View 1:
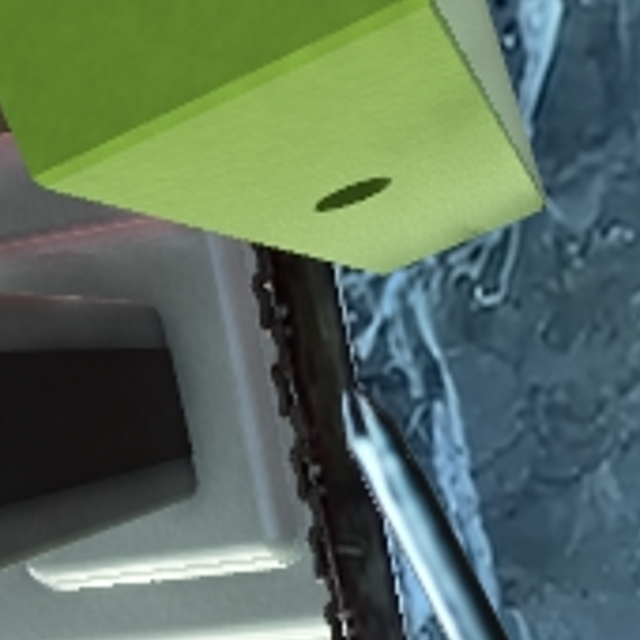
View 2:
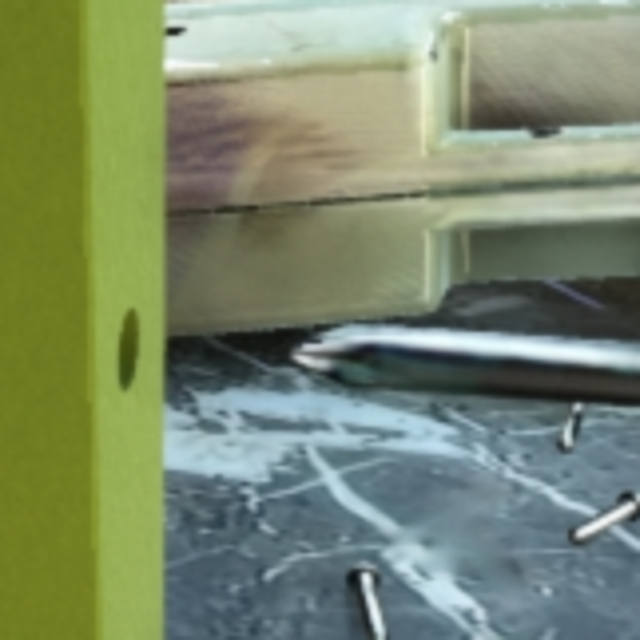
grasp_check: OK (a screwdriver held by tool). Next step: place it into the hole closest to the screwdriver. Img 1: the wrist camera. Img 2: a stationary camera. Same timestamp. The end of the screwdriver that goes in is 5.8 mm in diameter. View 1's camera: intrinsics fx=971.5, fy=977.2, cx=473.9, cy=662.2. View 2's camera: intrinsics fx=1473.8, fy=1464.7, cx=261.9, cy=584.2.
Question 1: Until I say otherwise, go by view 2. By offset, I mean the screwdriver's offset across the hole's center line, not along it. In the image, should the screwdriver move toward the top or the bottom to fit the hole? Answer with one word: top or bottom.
bottom
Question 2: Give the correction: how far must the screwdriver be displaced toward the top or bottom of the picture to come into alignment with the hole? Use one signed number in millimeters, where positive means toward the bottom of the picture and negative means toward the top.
+1.4 mm
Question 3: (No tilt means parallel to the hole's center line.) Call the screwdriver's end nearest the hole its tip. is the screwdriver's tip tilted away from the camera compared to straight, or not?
no
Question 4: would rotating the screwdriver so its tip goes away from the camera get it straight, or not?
yes
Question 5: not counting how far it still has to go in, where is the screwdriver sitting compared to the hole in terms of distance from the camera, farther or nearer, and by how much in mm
nearer, 7.3 mm
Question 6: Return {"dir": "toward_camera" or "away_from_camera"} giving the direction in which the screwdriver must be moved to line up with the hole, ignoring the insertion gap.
{"dir": "away_from_camera"}
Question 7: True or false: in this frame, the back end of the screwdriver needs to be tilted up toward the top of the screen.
False
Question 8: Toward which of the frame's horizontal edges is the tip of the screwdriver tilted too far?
Toward the bottom edge
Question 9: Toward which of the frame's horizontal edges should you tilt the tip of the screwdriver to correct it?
Toward the top edge
